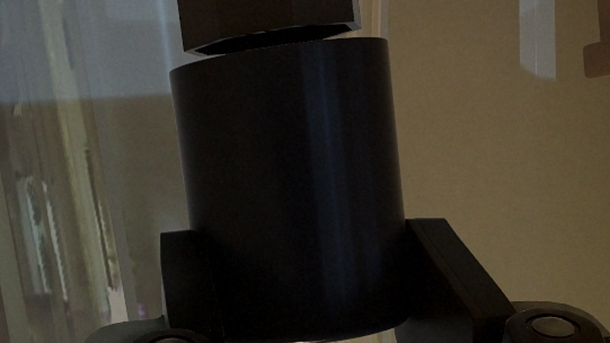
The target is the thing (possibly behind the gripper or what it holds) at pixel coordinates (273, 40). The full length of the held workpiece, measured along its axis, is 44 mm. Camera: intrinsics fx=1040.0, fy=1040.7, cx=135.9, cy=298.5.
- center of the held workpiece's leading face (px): [276, 57]
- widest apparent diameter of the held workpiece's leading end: 221 px
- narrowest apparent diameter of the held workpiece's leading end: 22 px
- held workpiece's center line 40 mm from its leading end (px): [305, 305]
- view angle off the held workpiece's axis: 84 degrees
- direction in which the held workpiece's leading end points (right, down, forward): [-0.13, -0.99, -0.11]
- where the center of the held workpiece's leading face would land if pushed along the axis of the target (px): [274, 38]

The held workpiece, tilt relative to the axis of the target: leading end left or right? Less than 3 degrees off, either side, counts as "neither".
neither

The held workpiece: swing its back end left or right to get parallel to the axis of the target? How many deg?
0 degrees

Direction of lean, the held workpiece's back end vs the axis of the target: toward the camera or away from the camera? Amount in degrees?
0 degrees

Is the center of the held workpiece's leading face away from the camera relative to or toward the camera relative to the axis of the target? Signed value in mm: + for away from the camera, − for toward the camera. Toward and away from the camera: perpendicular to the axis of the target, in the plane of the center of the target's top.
-2.0

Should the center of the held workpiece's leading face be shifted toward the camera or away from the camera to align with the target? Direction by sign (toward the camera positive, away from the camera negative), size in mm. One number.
-2.0
